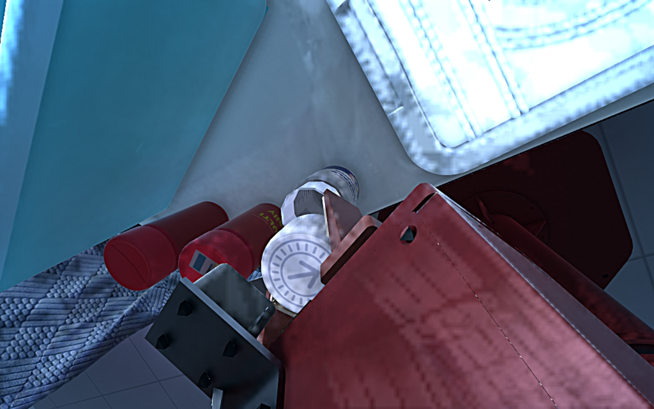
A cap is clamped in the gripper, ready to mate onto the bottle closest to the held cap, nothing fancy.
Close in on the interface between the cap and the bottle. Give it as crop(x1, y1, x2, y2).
crop(230, 150, 380, 300)
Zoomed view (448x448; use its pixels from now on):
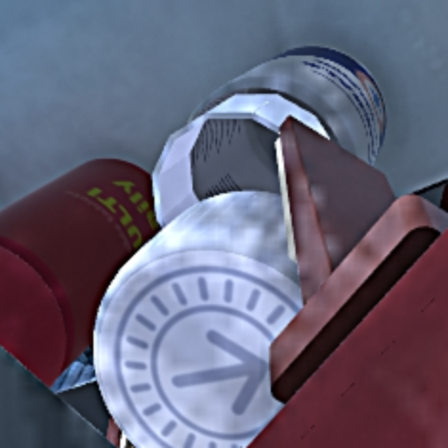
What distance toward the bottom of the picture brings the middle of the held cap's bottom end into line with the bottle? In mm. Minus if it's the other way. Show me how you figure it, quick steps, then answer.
Leading end at (260, 310), bottle at (236, 199)
Gap along the axis ≈ 30.7 mm
Pushed straight on, it lands at (298, 249)
Its miss has a component of 44.7 px toward the bottom of the picture
Scale that way ≈ 4.24 px/mm
Offset = 44.7 / 4.24 = 10.5 mm
=> -10.5
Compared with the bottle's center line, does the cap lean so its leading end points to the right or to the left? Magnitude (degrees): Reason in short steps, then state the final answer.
Leading end at (260, 310)
20 mm back along its center line: (227, 362)
If it were straight, that would be at (227, 365)
The difference has a component of 0.0 px to the right
At about 5.91 px/mm, that's 0.0 / 5.91 = 0.0 mm
Its back end leans asin(0.0 / 20) = 0° that way
=> 0 degrees
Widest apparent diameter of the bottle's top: 181 px
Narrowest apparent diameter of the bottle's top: 162 px
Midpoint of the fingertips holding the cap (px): (252, 255)
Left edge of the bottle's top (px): (152, 192)
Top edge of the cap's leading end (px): (260, 190)
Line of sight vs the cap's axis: 30 degrees
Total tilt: 1 degree
